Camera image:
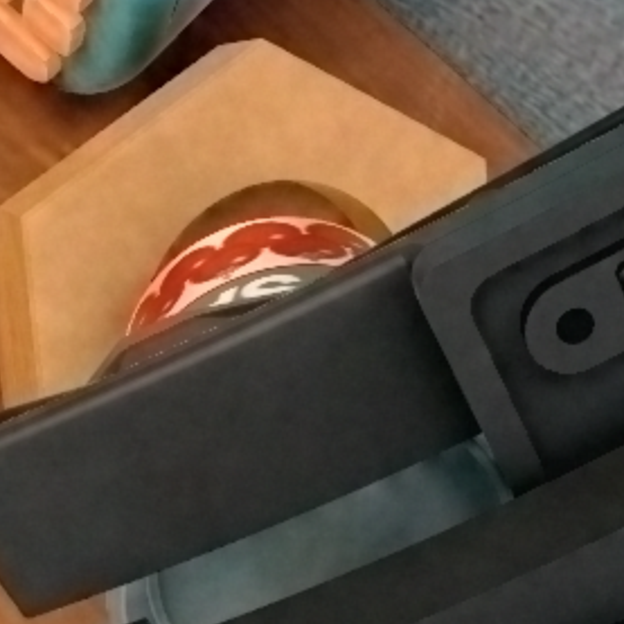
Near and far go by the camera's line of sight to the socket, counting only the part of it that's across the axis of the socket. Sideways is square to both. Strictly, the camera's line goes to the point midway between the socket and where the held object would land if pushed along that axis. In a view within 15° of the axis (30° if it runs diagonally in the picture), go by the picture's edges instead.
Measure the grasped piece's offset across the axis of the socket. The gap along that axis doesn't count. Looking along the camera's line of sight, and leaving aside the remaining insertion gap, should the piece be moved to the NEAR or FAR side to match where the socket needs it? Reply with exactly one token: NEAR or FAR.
FAR
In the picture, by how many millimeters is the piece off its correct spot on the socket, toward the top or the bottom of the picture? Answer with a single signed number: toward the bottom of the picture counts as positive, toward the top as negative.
+7.1 mm
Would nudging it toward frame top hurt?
No
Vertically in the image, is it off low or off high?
Low
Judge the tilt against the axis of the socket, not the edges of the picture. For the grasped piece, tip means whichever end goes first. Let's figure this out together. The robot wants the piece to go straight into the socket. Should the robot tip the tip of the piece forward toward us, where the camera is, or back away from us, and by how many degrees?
Forward toward us, 11.9 degrees.
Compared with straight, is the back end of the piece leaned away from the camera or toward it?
Toward the camera
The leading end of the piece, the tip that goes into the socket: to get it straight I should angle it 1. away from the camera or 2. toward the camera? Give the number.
2
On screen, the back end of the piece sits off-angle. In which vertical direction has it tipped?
Down
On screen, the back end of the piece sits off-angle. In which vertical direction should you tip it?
Up
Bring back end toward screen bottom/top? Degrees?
Toward screen top, 18.1°
